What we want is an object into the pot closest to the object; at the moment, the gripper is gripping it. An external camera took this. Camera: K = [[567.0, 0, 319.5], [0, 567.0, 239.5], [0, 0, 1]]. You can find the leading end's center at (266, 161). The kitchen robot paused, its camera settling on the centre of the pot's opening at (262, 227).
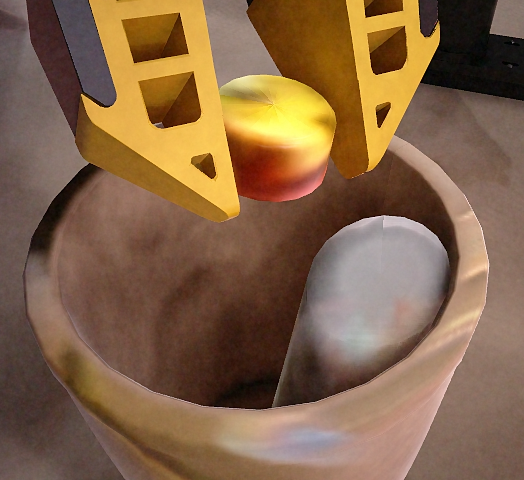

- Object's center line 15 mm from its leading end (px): (272, 111)
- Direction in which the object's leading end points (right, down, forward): [-0.16, 0.70, 0.70]
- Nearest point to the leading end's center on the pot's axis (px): (258, 163)

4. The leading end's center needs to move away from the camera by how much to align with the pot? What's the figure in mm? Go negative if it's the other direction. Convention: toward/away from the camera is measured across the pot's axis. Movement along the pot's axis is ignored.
-0.7

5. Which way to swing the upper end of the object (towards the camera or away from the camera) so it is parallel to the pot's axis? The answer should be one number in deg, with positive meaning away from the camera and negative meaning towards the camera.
0

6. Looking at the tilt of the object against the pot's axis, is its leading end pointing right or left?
Left

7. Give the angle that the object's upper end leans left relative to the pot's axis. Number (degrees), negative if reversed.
-8

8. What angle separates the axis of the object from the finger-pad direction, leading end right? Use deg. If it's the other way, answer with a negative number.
-4
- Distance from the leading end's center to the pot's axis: 2.2 mm
